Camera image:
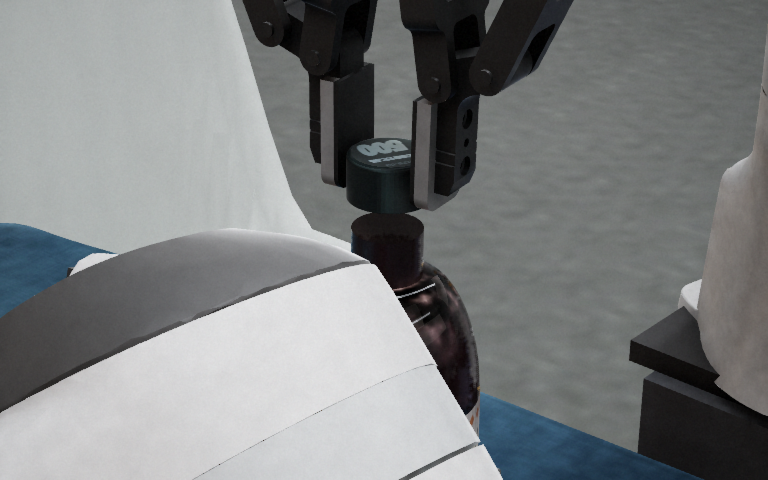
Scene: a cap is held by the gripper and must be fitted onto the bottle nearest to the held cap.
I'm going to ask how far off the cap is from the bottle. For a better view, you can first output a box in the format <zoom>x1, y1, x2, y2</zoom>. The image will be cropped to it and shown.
<zoom>320, 120, 490, 290</zoom>
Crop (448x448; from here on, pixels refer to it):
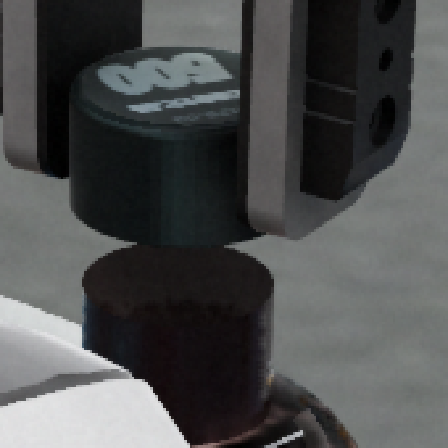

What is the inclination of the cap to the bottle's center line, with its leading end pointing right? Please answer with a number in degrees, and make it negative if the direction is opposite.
-0.1
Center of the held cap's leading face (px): [181, 202]
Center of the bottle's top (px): [177, 282]
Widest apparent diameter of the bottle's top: 192 px
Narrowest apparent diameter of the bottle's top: 84 px
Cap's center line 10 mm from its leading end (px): [183, 128]
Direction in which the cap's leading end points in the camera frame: [-0.01, 0.91, 0.42]
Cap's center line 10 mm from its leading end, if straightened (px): [183, 129]
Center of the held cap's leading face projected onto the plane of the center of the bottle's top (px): [180, 280]
